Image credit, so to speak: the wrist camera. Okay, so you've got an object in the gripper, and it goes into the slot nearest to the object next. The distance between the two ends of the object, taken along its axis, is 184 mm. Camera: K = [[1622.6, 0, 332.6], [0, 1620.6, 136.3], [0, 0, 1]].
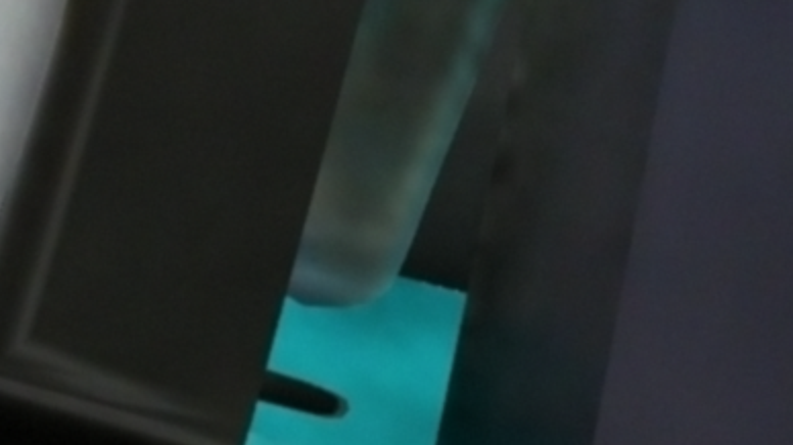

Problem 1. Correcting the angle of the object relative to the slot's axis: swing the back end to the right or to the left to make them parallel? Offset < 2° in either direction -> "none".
none
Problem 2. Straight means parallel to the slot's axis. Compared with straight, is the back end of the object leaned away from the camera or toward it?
Toward the camera
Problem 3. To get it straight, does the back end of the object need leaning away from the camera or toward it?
Away from the camera
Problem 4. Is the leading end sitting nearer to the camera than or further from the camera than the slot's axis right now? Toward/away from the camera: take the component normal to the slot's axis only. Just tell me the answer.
Further
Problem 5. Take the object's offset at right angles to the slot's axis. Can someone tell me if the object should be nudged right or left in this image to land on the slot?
It should be nudged left.
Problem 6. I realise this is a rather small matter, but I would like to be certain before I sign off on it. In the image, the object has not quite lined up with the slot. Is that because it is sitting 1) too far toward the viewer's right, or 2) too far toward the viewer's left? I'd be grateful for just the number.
1
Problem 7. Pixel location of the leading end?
(287, 292)
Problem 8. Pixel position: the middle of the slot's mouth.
(255, 383)
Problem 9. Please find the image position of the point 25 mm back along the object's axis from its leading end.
(322, 189)
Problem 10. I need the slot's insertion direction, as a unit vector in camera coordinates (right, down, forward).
[-0.12, 0.45, 0.88]
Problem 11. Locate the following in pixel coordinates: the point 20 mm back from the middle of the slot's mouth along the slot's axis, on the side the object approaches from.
(273, 306)
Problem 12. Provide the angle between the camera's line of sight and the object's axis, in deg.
17.6°
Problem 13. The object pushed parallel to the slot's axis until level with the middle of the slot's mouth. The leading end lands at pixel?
(269, 363)
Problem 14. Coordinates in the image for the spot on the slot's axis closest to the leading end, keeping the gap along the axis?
(271, 313)
